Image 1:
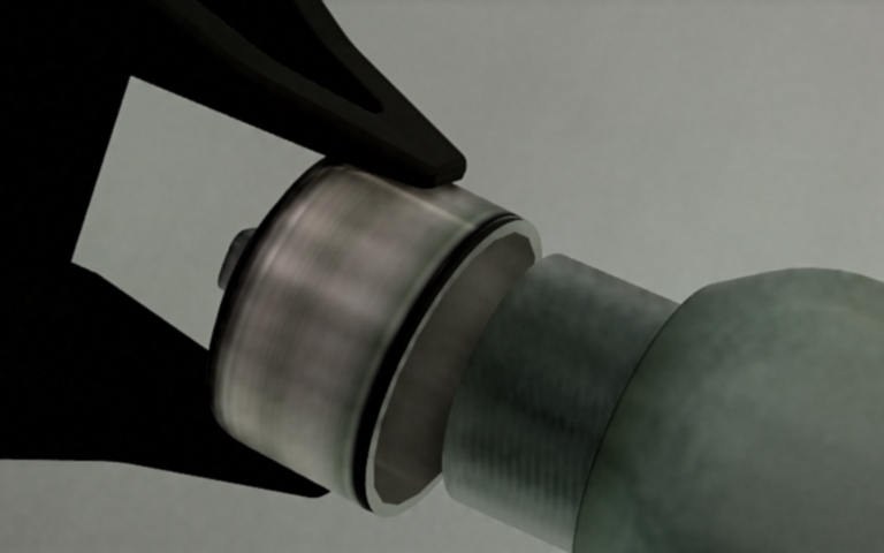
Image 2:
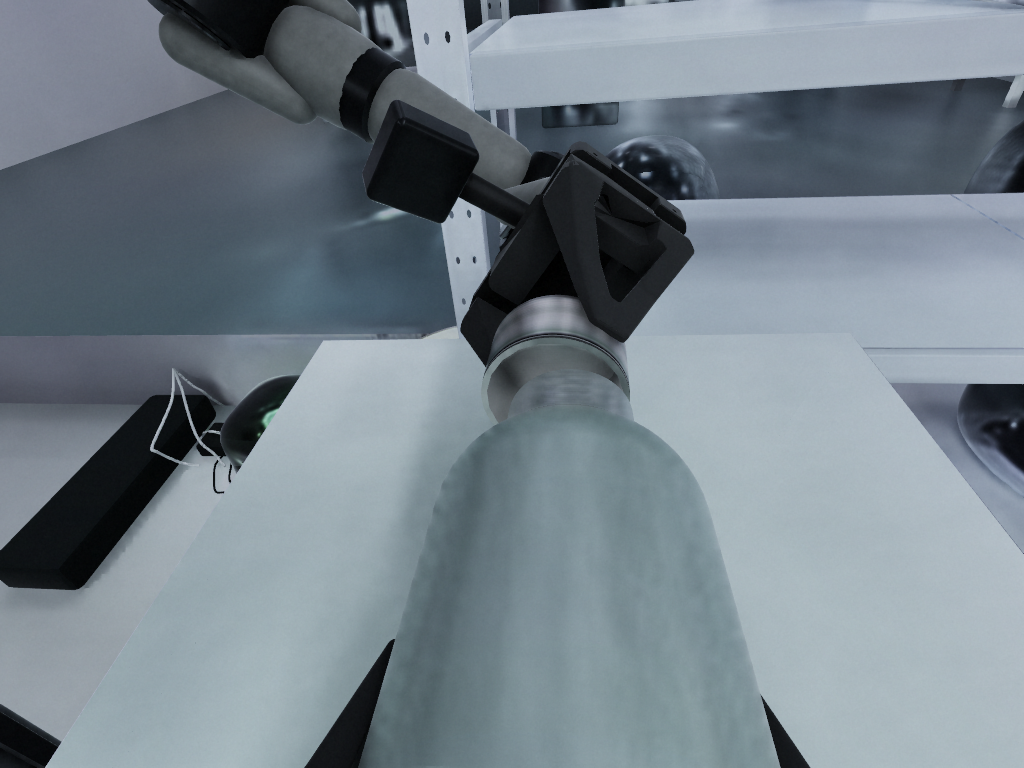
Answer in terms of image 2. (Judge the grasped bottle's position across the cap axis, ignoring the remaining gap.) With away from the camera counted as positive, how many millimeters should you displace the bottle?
-3 mm
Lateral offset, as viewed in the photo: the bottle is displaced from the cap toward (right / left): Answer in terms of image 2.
Right
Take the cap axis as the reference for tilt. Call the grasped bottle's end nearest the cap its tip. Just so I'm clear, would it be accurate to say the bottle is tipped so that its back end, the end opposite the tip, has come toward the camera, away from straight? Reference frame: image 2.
Yes
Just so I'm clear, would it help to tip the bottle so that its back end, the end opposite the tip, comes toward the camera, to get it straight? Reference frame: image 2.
No
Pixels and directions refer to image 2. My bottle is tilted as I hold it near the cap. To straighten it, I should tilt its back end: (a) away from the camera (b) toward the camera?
a
